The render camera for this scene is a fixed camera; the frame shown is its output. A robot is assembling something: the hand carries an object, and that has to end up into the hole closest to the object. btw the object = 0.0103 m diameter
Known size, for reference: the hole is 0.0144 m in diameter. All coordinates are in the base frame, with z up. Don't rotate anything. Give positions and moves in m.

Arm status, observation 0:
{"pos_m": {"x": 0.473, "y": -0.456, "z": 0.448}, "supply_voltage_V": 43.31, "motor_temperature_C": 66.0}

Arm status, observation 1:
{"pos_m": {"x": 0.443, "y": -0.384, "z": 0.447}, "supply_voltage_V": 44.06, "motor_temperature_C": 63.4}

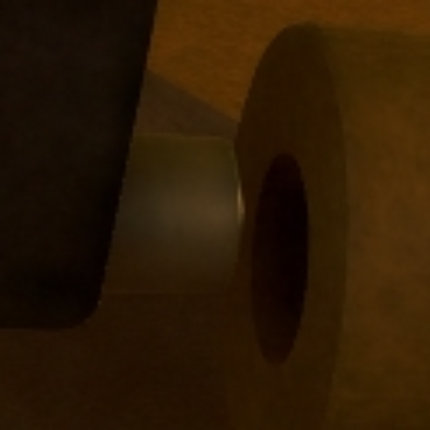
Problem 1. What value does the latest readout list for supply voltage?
44.06 V
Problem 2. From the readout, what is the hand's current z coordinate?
0.447 m
